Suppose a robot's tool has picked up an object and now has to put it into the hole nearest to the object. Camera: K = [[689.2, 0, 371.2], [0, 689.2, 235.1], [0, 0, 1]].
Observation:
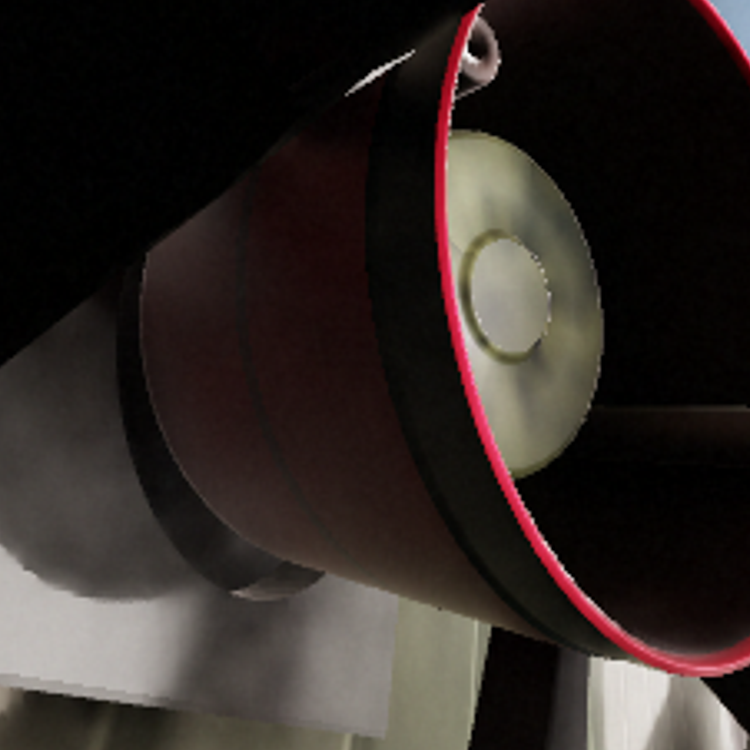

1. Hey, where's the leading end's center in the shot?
(358, 320)
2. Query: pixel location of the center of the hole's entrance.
(288, 355)
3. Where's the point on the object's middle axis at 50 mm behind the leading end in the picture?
(691, 265)
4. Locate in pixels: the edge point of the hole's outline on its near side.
(117, 382)
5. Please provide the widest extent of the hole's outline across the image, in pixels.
458 px
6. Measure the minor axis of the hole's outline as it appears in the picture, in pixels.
270 px
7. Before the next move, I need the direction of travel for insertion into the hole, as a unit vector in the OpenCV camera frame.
[-0.88, 0.18, 0.45]
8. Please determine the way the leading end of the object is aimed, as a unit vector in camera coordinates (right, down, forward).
[-0.62, 0.19, 0.76]
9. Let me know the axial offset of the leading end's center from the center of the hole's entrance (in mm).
14 mm
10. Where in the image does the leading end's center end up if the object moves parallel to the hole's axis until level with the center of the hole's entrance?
(281, 331)
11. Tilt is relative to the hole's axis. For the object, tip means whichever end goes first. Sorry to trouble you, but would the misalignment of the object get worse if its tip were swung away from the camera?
Yes
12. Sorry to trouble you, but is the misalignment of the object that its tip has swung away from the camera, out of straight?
Yes
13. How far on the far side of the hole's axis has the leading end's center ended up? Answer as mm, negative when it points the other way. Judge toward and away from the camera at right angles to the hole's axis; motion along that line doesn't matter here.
-1
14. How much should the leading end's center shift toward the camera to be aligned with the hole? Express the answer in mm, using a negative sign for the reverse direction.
-1
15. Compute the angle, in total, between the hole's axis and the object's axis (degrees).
23°
